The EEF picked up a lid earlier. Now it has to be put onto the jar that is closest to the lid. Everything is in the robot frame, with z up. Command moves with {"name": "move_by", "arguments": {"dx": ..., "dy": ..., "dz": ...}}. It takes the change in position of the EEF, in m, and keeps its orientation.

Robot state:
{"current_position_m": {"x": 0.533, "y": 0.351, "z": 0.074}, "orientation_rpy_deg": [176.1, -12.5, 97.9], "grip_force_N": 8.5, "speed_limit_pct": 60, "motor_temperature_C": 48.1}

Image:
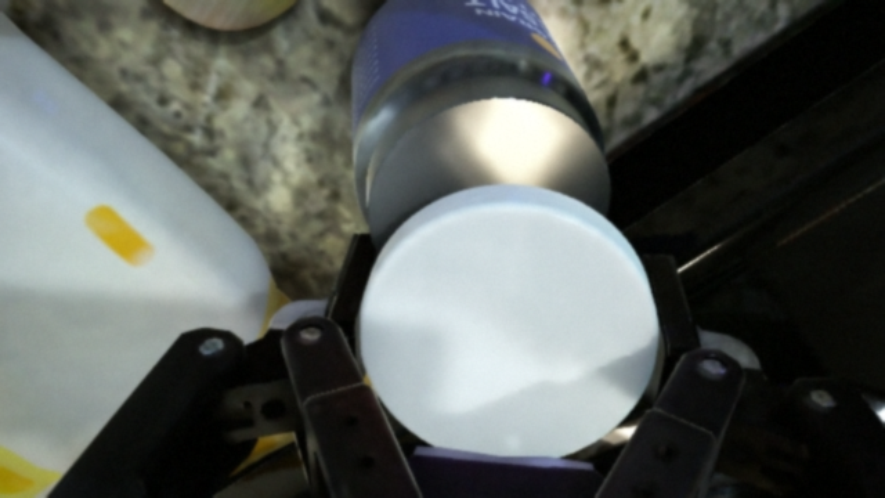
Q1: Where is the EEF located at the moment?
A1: {"x": 0.533, "y": 0.351, "z": 0.074}
